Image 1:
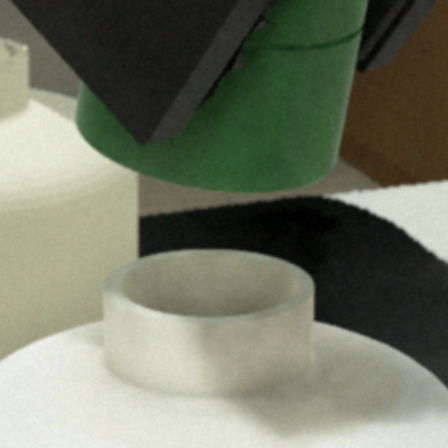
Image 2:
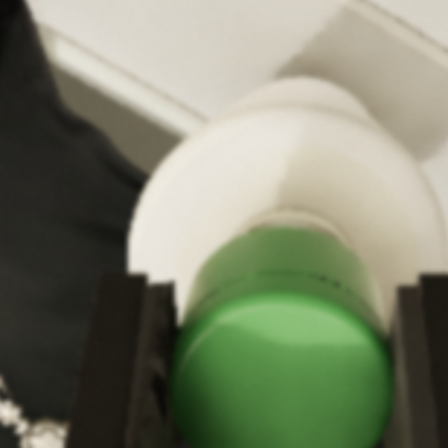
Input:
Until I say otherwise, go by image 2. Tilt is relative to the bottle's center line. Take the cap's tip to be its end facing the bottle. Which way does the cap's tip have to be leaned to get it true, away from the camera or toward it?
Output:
Away
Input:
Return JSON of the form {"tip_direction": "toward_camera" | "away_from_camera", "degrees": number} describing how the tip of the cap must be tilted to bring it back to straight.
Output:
{"tip_direction": "away_from_camera", "degrees": 10.1}
